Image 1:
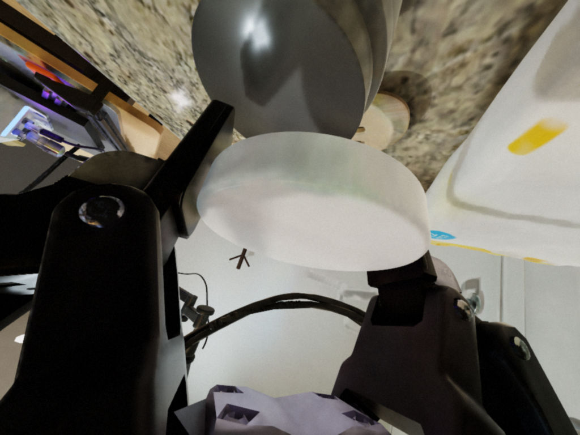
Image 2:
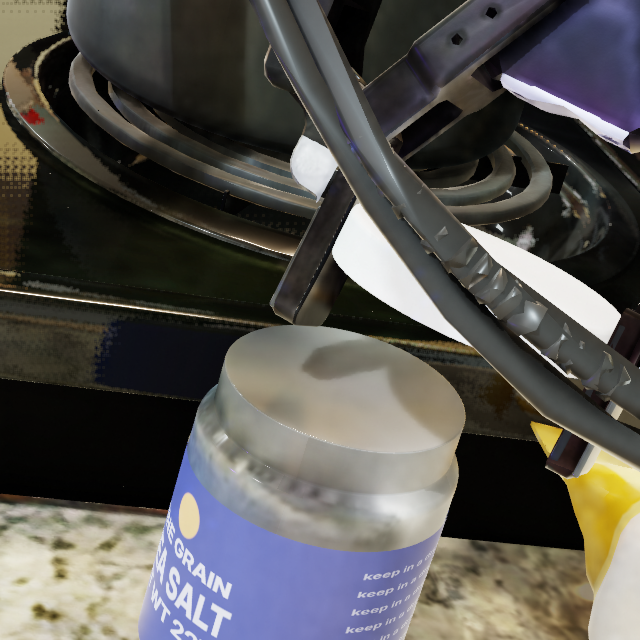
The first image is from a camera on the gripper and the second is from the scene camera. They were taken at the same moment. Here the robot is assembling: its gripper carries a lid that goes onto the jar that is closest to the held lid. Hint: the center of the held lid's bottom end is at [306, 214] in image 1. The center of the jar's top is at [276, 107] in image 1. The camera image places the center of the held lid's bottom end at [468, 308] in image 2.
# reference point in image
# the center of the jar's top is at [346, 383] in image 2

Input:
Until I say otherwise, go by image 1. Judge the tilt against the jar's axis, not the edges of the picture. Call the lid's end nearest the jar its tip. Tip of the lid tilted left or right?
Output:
Left
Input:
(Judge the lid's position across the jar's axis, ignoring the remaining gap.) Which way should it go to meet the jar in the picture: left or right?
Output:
Left
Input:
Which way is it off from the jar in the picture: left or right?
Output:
Right
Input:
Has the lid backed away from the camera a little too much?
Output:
Yes
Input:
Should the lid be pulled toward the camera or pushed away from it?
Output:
pulled
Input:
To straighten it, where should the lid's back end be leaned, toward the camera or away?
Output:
It should be leaned away from the camera.
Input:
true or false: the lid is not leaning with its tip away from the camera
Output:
false
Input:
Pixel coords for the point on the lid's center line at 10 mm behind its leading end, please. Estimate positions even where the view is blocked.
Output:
[301, 241]
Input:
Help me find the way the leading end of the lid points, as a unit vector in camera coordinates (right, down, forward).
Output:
[0.20, -0.88, 0.43]
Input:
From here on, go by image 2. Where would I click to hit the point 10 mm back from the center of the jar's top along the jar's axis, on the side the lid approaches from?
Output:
[356, 346]
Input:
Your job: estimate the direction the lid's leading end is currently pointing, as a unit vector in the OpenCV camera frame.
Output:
[-0.38, 0.89, 0.26]
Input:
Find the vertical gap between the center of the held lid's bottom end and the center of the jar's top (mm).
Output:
31
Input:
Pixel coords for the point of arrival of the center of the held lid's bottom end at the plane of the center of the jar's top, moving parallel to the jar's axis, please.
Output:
[430, 428]
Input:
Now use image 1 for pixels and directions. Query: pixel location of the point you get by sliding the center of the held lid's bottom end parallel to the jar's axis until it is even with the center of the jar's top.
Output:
[330, 142]
